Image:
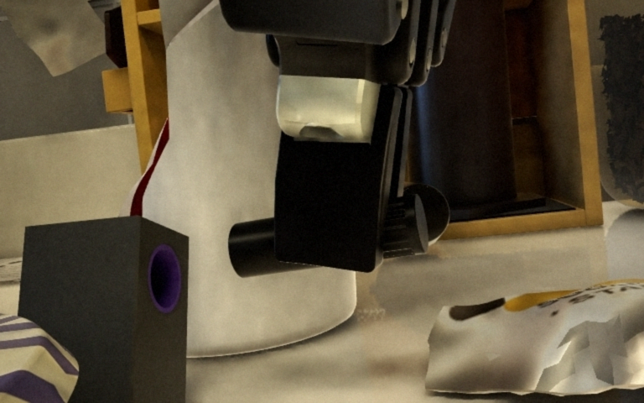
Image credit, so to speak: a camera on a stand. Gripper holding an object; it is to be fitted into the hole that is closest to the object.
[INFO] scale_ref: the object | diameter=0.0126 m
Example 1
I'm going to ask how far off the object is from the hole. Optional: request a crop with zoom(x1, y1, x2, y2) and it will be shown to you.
zoom(40, 13, 430, 403)
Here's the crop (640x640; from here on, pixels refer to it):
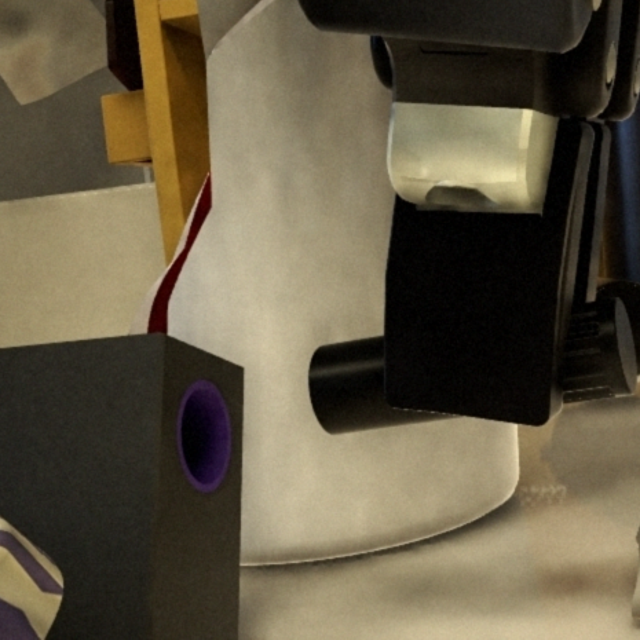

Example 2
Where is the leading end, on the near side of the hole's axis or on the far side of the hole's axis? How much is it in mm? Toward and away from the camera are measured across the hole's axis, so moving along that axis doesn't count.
Far side, 5.4 mm

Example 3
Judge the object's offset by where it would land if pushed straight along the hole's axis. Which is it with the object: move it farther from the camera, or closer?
Move it closer to the camera, 5.4 mm.

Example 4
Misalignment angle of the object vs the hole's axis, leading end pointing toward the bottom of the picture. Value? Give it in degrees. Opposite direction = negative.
+3.4

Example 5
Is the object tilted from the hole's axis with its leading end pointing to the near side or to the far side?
Far side

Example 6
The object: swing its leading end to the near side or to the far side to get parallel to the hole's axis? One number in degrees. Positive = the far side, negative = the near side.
-3.8
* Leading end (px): (328, 390)
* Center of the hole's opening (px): (205, 435)
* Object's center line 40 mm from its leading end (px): (611, 347)
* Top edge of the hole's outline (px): (202, 387)
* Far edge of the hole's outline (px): (227, 433)
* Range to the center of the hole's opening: 15.5 cm
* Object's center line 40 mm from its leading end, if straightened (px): (616, 366)
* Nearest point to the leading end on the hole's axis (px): (315, 427)
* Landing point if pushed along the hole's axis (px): (221, 399)
